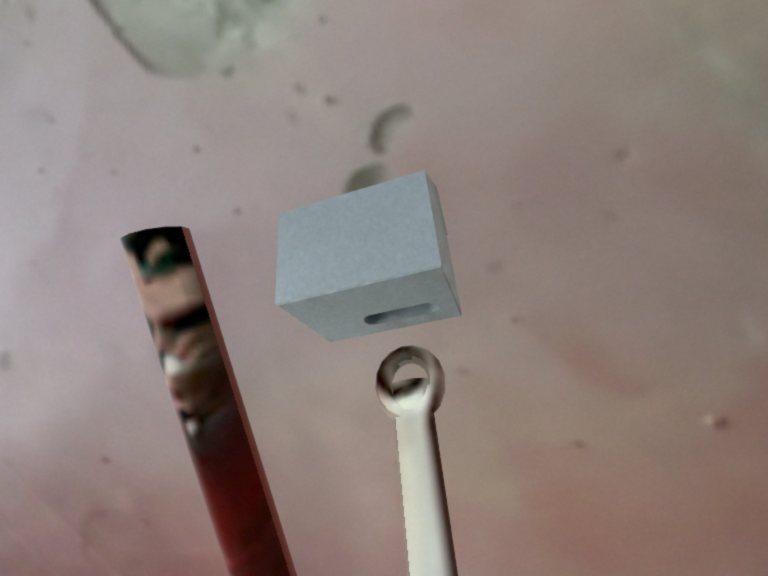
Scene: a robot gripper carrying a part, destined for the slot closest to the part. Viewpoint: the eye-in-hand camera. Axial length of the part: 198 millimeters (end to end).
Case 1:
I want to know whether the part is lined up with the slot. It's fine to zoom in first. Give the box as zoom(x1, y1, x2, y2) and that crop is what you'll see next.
zoom(210, 196, 590, 576)
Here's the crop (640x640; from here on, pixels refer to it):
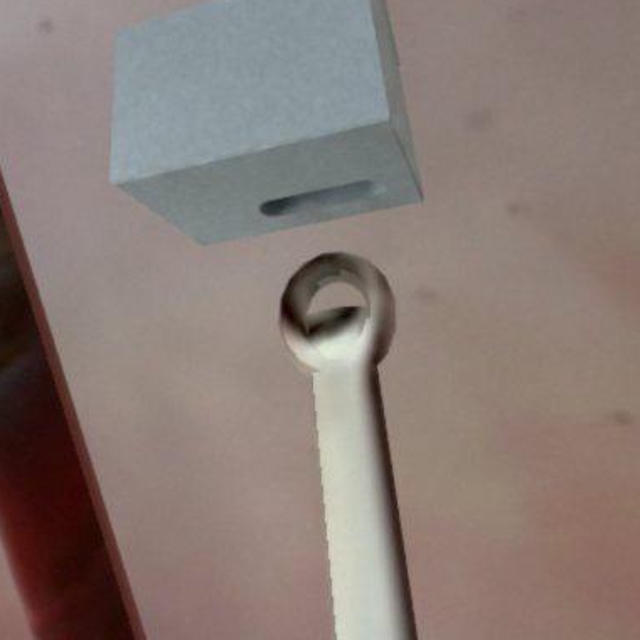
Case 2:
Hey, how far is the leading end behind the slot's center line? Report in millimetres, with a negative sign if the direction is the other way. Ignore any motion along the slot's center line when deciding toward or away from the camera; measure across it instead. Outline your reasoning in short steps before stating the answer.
Leading end at (327, 251), slot at (321, 199)
Gap along the axis ≈ 10.0 mm
Pushed straight in, it lands at (322, 211)
Its miss has a component of 12.4 px away from the viewer
Scale that way ≈ 1.71 px/mm
Offset = 12.4 / 1.71 = 7.3 mm
So: 7.3
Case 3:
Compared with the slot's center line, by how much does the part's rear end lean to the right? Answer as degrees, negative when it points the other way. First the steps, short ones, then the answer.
Leading end at (327, 251)
50 mm back along its center line: (354, 493)
If it were straight, that would be at (355, 495)
The difference has a component of 0.0 px to the right
At about 5.26 px/mm, that's 0.0 / 5.26 = 0.0 mm
Its rear end leans asin(0.0 / 50) = 0° that way
So: 0
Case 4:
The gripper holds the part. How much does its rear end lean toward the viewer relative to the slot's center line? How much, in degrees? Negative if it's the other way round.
7
